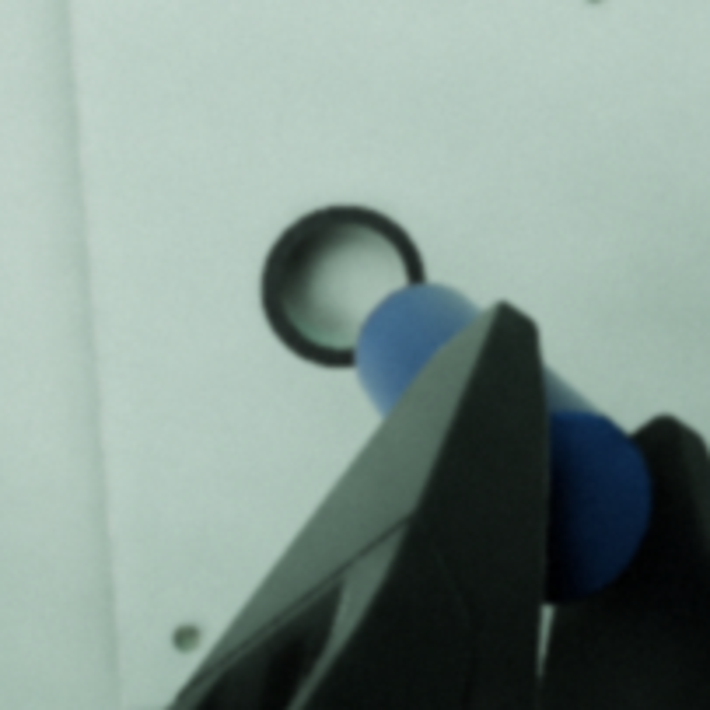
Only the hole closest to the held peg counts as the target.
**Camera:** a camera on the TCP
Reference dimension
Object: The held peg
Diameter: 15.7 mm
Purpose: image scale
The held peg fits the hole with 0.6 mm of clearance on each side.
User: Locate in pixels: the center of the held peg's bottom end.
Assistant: (422, 351)
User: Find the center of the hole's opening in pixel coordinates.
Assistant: (343, 286)
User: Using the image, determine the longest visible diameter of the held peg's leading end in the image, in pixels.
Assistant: 143
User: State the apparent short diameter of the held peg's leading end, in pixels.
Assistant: 131
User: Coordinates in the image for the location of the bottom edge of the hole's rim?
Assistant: (344, 350)
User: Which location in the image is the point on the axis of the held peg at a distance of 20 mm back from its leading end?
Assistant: (469, 403)
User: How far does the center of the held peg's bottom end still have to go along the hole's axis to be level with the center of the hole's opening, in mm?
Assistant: Unclear from nearly end-on: roughly 22 to 43 mm. A side view would help.
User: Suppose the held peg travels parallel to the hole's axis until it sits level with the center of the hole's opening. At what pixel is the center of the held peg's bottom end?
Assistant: (407, 281)
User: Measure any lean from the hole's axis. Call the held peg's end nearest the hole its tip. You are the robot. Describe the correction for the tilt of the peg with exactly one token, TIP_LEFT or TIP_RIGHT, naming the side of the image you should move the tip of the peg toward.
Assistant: TIP_RIGHT
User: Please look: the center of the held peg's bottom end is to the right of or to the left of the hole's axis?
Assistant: right
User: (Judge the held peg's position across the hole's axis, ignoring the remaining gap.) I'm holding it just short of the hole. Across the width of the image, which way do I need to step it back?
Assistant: To the left.
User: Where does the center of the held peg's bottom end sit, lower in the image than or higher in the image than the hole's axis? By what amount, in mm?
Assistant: 0.4 mm higher
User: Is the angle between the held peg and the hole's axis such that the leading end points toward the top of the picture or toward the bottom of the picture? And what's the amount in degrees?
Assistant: 1.1° down
